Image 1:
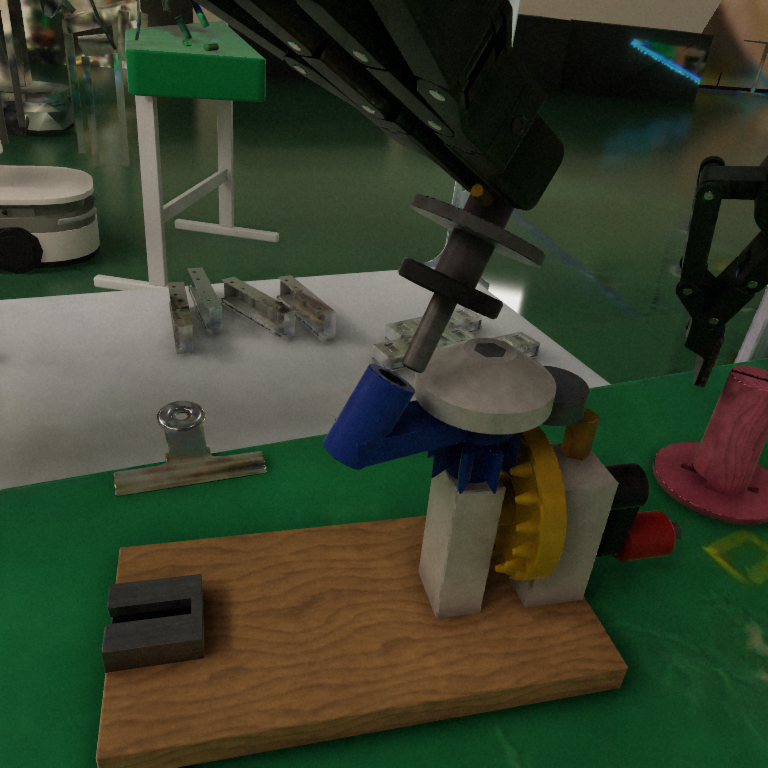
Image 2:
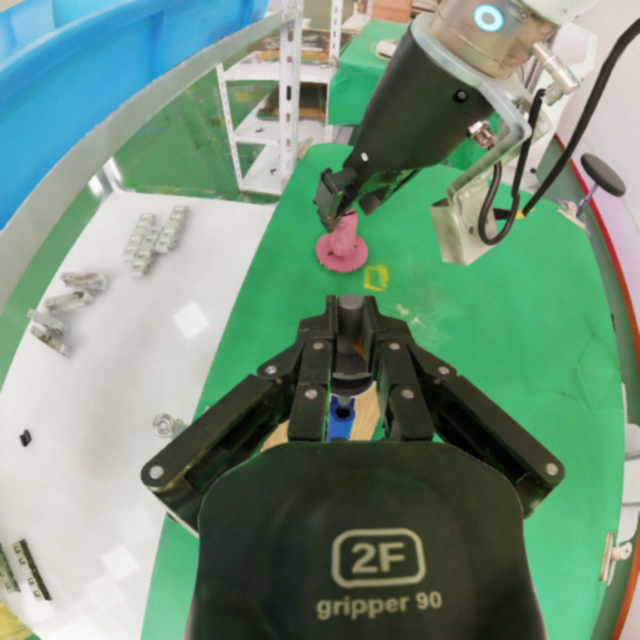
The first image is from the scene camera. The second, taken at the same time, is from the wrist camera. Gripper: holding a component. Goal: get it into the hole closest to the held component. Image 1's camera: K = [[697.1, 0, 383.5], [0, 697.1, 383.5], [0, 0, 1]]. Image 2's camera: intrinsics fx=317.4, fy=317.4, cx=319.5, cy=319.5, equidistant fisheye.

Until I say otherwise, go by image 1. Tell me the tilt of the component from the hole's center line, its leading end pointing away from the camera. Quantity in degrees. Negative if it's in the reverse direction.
-3
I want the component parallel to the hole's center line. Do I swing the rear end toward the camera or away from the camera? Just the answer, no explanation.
toward
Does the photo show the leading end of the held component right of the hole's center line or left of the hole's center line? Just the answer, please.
right
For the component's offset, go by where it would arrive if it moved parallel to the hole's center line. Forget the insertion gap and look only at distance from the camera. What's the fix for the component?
Move it toward the camera.
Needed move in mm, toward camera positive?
3.4 mm
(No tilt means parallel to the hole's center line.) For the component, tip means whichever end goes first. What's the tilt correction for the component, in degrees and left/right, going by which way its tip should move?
5° left
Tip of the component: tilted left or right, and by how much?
Right by 5°
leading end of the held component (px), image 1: x=411, y=368
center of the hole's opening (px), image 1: x=392, y=378
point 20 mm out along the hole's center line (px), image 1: x=424, y=323
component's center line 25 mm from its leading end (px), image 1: x=446, y=296
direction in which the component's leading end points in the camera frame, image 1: [-0.42, 0.89, 0.18]
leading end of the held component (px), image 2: x=344, y=401
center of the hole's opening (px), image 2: x=342, y=412
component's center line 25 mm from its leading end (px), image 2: x=346, y=375
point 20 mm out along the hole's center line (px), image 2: x=347, y=392
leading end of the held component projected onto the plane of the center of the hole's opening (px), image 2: x=343, y=406
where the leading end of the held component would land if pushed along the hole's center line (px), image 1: x=403, y=382
